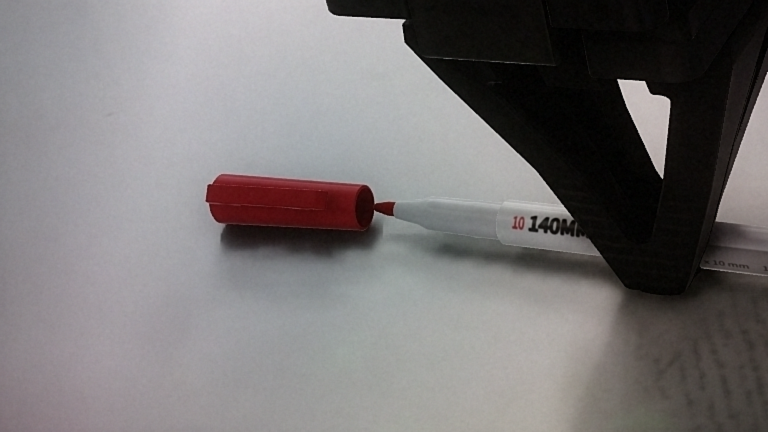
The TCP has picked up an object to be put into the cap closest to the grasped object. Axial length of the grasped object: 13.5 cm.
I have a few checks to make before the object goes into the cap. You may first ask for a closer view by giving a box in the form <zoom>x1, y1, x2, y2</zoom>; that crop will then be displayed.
<zoom>340, 150, 500, 310</zoom>
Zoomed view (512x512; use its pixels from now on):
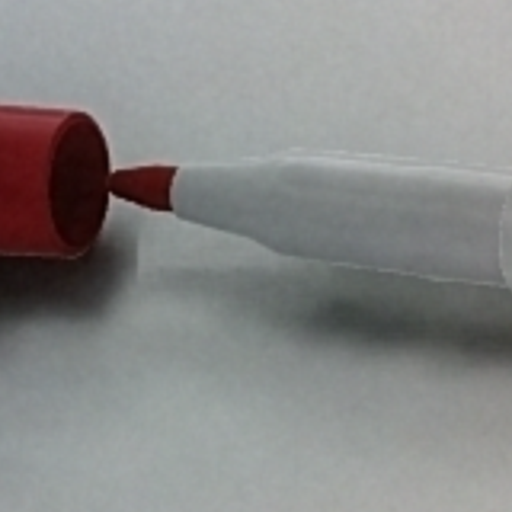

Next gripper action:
Swing the object's tail end 2 deg toward the top of the picture and 5 deg to the far side, pivoting on its leading end. Then push it straight in.
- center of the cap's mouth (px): (78, 184)
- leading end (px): (109, 182)
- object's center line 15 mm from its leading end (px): (284, 201)
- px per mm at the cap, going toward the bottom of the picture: 13.6
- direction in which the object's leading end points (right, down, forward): [-0.85, -0.10, 0.52]
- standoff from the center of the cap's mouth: 3 mm
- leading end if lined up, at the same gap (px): (110, 186)
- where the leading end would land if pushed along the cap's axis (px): (77, 180)
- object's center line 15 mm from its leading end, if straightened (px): (293, 193)
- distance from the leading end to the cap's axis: 0 mm
